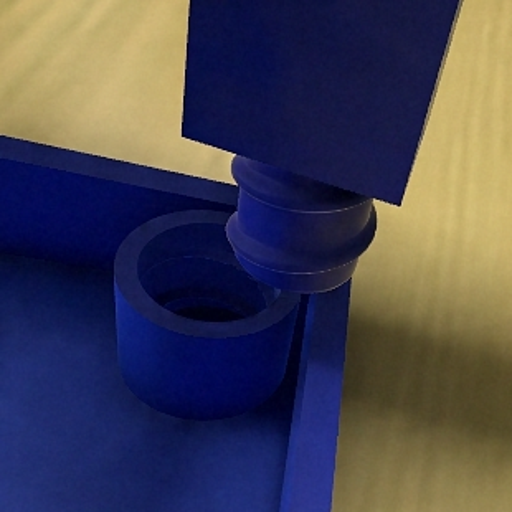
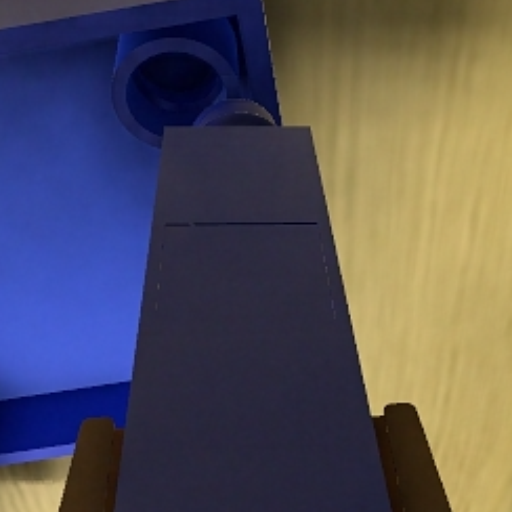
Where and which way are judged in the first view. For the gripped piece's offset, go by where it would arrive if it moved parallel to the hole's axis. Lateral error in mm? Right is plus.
13.1 mm
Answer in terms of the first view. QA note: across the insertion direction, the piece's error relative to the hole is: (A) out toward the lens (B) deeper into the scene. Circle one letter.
A
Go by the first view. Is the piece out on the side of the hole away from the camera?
No
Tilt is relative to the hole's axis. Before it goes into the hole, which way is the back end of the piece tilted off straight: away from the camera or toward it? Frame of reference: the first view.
The back end is tilted 7° away from the camera.
